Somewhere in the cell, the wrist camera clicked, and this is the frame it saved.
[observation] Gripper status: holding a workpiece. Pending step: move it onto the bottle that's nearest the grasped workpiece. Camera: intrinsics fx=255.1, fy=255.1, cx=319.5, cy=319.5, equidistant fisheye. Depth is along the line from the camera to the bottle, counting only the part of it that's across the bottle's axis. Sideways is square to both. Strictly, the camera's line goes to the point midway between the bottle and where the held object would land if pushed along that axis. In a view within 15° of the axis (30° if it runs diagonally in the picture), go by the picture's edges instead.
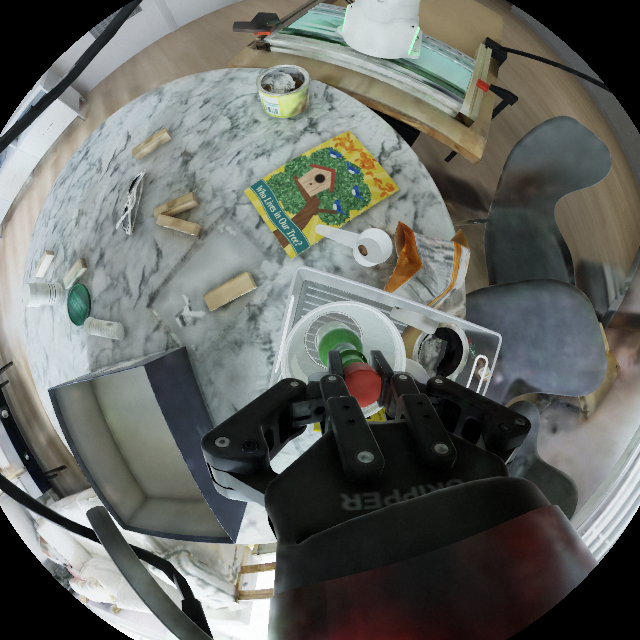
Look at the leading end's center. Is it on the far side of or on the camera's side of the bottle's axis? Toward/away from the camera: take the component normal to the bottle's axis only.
Camera's side
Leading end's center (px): [357, 380]
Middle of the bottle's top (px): [353, 372]
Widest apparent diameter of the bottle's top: 28 px
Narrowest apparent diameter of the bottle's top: 26 px
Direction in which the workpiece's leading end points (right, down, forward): [-0.04, -0.13, 0.99]
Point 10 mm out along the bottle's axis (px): [355, 376]
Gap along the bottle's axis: 0.0320 m
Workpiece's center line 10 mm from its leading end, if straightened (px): [360, 385]
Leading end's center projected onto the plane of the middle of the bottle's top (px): [350, 366]
